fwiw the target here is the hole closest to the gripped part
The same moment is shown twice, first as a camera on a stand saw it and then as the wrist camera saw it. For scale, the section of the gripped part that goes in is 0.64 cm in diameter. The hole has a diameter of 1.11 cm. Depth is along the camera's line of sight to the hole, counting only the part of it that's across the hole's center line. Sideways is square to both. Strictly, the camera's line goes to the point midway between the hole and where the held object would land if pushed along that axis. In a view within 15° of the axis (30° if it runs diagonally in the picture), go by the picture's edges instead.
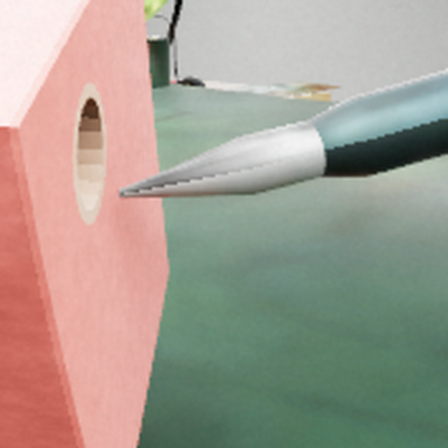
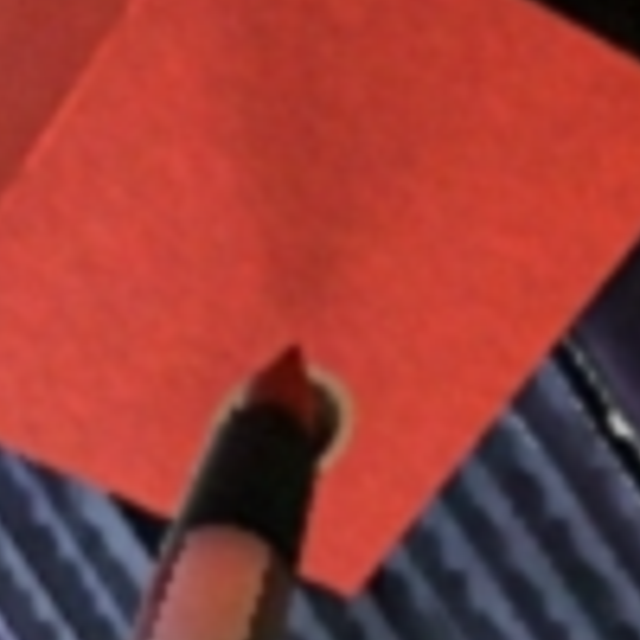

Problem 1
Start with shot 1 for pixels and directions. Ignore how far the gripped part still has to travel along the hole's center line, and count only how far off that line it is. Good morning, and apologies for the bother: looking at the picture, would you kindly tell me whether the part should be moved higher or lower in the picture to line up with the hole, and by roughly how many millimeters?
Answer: Higher, by 4.1 mm

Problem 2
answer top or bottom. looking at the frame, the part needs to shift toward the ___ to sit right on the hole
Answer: top

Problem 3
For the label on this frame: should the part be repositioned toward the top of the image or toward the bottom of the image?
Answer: Top

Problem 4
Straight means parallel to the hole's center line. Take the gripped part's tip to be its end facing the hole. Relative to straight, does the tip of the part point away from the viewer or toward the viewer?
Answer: toward

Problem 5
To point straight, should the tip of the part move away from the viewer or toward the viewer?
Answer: away

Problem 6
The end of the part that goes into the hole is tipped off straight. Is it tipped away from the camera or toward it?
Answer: toward

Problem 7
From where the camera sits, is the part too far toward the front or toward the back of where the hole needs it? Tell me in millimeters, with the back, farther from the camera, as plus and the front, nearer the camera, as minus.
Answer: +8.4 mm

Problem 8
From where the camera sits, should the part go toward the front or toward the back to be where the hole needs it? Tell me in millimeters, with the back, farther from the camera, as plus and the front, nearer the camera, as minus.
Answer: -8.4 mm

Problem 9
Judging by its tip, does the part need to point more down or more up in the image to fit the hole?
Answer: up

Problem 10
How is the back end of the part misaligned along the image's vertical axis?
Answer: Tilted up
